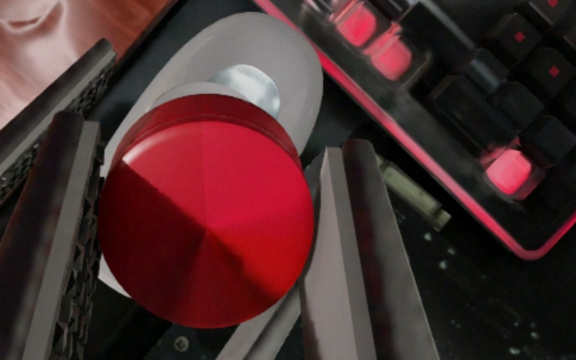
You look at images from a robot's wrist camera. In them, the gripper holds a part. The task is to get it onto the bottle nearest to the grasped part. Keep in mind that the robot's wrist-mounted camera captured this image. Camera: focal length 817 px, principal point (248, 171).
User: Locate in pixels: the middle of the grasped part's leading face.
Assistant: (207, 190)
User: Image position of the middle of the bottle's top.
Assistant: (203, 148)
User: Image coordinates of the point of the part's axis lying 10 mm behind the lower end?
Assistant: (207, 210)
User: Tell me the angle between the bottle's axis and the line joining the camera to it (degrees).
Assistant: 2
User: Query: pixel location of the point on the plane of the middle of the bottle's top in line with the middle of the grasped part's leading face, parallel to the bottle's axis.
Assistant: (205, 187)
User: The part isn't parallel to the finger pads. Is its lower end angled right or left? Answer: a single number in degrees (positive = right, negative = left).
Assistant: 1
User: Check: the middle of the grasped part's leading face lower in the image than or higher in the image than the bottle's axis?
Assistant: lower
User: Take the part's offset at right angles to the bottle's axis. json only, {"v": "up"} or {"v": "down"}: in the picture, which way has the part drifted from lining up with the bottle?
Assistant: {"v": "down"}
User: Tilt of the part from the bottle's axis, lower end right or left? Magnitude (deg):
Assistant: 1 degree right
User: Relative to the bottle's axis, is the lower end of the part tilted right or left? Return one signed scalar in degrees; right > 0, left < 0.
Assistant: 1
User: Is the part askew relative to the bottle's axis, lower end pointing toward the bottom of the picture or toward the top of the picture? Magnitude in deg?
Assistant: 16 degrees up
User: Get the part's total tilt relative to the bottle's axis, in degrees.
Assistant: 16
